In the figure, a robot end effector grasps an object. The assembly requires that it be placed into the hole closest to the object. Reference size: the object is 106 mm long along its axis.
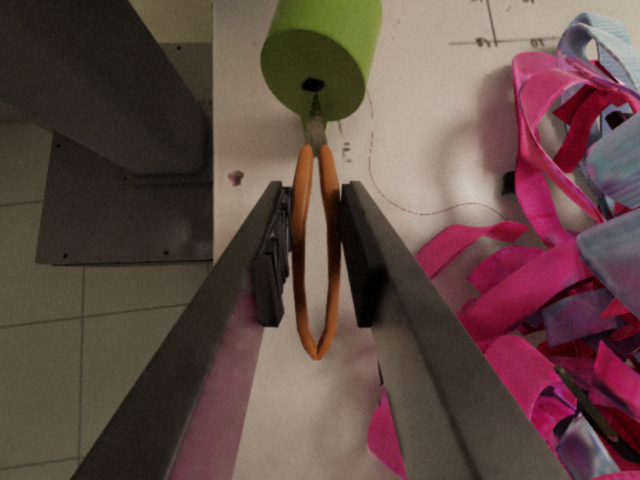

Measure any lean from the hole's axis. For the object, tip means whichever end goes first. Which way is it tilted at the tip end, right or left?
left

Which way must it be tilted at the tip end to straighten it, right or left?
right

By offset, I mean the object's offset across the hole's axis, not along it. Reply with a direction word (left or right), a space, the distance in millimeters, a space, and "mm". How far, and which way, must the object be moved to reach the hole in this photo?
left 2 mm

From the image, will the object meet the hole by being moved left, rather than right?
Yes

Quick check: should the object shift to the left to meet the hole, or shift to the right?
It should shift to the left.
